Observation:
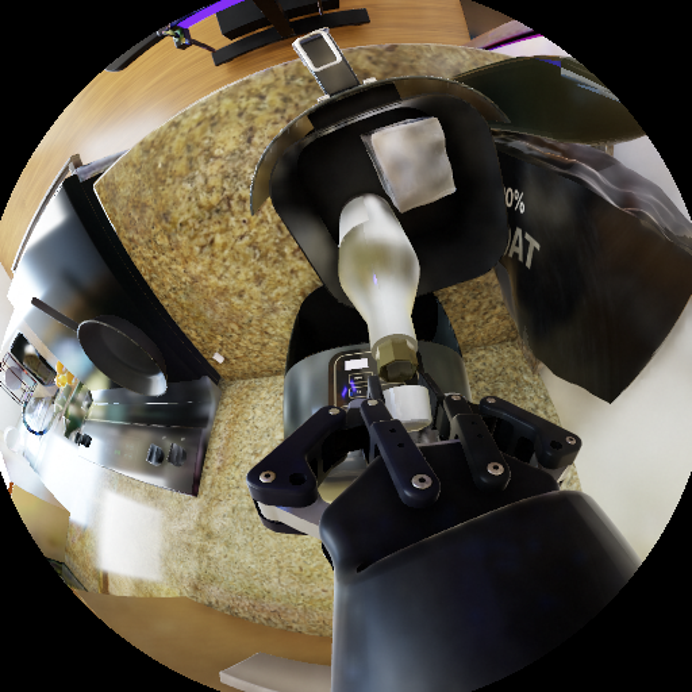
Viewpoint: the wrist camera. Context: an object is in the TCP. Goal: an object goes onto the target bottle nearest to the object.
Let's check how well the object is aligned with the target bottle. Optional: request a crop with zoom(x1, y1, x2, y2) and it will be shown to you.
zoom(330, 340, 470, 480)
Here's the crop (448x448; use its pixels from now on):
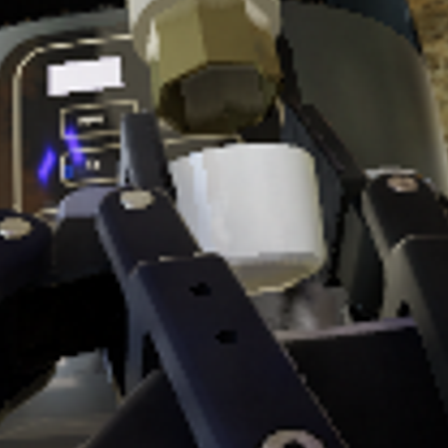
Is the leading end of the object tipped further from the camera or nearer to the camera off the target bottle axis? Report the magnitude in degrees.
11° nearer
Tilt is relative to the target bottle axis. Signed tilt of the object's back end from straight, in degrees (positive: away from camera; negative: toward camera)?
+11°
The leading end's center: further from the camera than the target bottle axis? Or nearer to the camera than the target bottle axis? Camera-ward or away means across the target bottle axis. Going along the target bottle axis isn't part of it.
further
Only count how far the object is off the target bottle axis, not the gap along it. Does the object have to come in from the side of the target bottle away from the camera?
Yes
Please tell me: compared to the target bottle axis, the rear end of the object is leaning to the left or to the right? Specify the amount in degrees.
2° left
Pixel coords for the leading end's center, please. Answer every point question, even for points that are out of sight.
[233, 174]
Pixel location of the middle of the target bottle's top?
[219, 100]
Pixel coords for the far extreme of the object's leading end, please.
[237, 198]
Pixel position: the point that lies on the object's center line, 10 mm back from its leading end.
[239, 225]
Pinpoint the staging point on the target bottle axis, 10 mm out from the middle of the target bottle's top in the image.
[226, 144]
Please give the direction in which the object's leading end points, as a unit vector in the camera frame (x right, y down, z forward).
[-0.03, -0.86, 0.51]
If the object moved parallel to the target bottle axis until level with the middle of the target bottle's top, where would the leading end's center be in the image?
[224, 121]
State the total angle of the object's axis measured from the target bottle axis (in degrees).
11
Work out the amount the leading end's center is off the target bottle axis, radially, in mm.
7.3
